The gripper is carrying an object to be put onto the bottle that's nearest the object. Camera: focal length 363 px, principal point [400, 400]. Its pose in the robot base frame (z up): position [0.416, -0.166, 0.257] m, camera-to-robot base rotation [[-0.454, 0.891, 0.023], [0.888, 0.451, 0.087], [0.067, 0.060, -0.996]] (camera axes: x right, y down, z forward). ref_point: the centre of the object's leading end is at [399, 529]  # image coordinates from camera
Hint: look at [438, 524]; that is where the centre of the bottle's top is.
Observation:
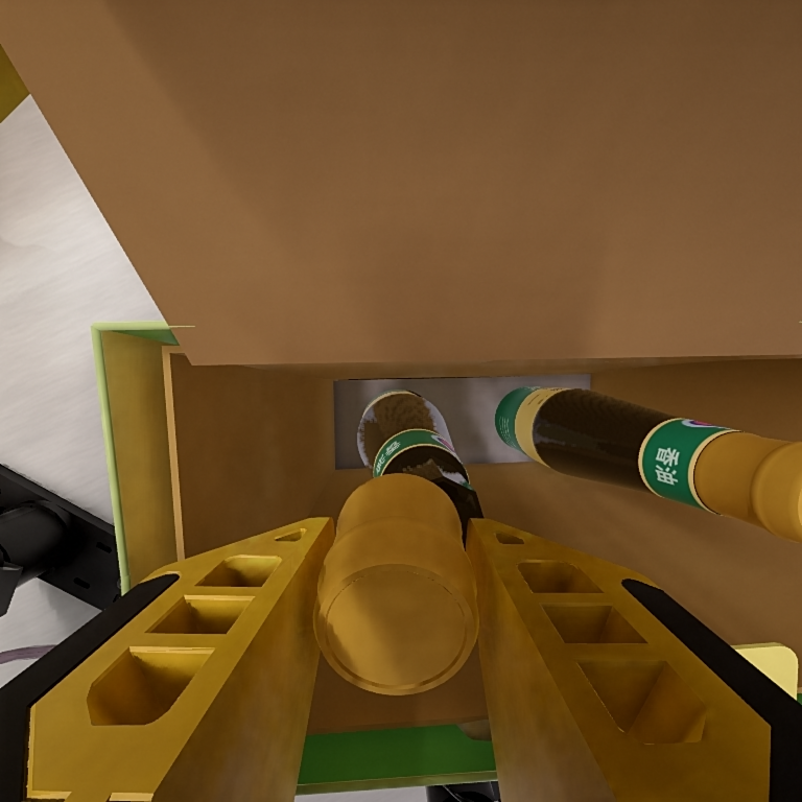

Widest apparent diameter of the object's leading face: 121 px
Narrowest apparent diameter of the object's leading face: 108 px
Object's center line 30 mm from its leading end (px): [396, 616]
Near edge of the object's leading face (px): [381, 475]
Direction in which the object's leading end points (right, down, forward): [0.02, -0.23, 0.97]
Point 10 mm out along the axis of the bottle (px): [445, 539]
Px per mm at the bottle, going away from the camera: 3.3
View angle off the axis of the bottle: 24°
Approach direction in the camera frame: [-0.07, -0.06, 1.00]
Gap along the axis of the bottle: 4.0 mm
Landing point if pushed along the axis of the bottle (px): [398, 523]
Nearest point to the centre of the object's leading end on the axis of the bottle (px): [441, 530]

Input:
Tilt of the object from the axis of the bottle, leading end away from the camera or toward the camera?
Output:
Toward

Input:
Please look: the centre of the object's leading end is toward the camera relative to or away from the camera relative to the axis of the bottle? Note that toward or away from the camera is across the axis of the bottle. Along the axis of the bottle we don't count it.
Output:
Toward

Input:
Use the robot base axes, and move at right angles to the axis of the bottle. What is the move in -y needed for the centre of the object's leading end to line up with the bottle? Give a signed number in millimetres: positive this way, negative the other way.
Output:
-10.7

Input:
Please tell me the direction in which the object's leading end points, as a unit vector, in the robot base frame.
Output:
[-0.19, 0.00, -0.98]

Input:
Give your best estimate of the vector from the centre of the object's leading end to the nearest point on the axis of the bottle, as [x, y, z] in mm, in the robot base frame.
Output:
[-4.8, 10.7, 0.0]

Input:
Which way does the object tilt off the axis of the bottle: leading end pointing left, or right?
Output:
Right

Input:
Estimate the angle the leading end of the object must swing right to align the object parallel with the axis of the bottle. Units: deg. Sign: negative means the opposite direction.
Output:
-7

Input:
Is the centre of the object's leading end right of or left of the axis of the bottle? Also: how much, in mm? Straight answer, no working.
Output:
Left, 11.1 mm

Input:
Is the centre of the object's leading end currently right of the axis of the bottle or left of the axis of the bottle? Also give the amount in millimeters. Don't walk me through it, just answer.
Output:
Left, 11.1 mm
